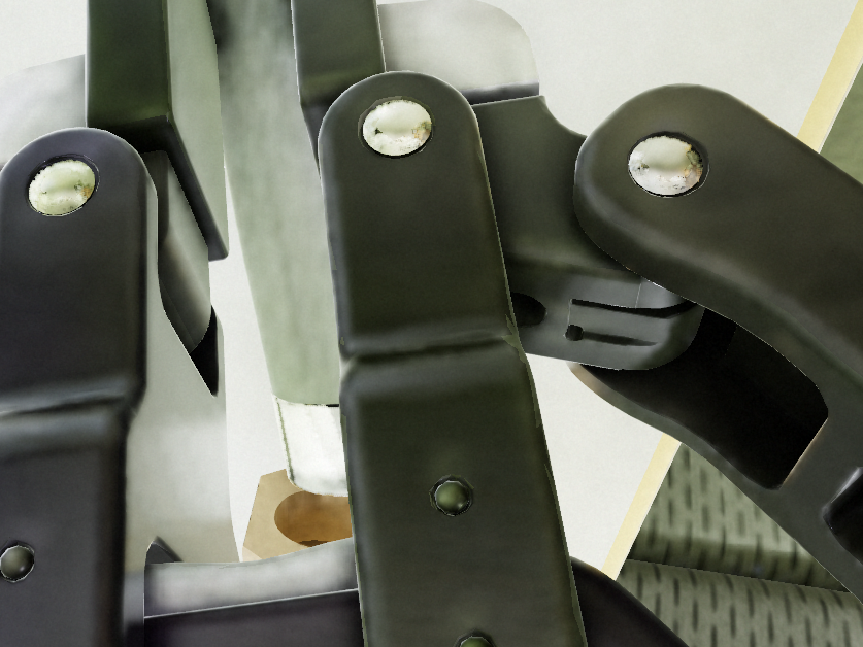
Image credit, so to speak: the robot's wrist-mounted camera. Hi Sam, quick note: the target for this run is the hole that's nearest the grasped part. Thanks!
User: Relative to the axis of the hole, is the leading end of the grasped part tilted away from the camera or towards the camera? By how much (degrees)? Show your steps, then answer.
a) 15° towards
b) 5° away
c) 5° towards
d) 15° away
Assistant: If it were straight, the grasped part would be seen about 37° from end-on
It's seen about 52° from end-on
Its back end leans 52 - 37 = 15° away from the camera, so its leading end points towards the camera
Final answer: a

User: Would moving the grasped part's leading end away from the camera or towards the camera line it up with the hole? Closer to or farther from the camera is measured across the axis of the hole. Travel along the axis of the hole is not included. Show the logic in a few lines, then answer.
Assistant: Leading end at x=342, y=479, hole at x=327, y=519
Gap along the axis ≈ 15.4 mm
Pushed straight in, it lands at x=339, y=538
Its miss has a component of 17.8 px towards the camera
Scale that way ≈ 5.23 px/mm
Offset = 17.8 / 5.23 = 3.4 mm
Final answer: away

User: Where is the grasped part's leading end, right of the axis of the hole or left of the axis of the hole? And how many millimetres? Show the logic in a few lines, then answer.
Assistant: Leading end at x=342, y=479, hole at x=327, y=519
Gap along the axis ≈ 15.4 mm
Pushed straight in, it lands at x=339, y=538
Its miss has a component of 13.2 px right
Scale that way ≈ 6.3 px/mm
Offset = 13.2 / 6.3 = 2.1 mm
Final answer: 2.1 mm right

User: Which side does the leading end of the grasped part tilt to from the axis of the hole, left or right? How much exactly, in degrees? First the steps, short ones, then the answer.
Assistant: Leading end at x=342, y=479
50 mm back along its center line: x=285, y=154
If it were straight, that would be at x=356, y=205
The difference has a component of 75.3 px left
At about 8.75 px/mm, that's 75.3 / 8.75 = 8.6 mm
Its back end leans asin(8.6 / 50) = 10° that way, so its leading end points right
Final answer: 10° right
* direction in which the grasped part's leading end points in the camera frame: [0.12, 0.81, 0.57]
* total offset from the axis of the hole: 4.0 mm
